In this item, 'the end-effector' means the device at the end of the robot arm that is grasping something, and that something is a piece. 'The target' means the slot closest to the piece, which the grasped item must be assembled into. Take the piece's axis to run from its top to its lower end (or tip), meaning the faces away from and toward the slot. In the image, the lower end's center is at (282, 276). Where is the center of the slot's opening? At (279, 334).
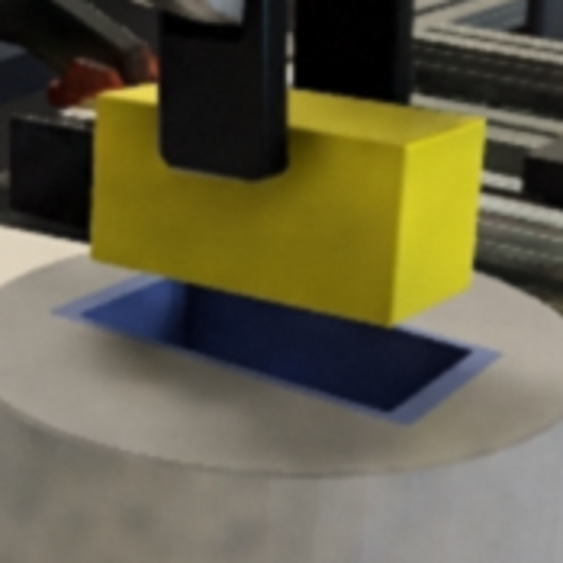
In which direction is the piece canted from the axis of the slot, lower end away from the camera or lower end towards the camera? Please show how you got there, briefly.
Lower end at (282, 276)
20 mm back along its center line: (286, 159)
If it were straight, that would be at (288, 161)
The difference has a component of 3.0 px away from the camera
At about 1.68 px/mm, that's 3.0 / 1.68 = 1.8 mm
Its top leans asin(1.8 / 20) = 5° that way, so its lower end points towards the camera
=> Towards

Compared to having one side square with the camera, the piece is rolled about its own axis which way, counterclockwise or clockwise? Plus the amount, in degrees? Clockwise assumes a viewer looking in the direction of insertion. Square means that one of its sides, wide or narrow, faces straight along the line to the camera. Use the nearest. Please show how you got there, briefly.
Across its lower end, its midline runs from (143, 246) to (437, 309)
Square to the camera, that would run from (101, 269) to (461, 282)
So it's rolled about 35° clockwise
=> Clockwise, 35 deg
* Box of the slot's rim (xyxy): [75, 268, 484, 412]
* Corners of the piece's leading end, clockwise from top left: (86, 261), (193, 232), (481, 291), (388, 328)
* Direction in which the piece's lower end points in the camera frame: [-0.05, 0.97, 0.25]
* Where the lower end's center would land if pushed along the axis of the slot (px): (279, 333)
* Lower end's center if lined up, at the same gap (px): (281, 276)
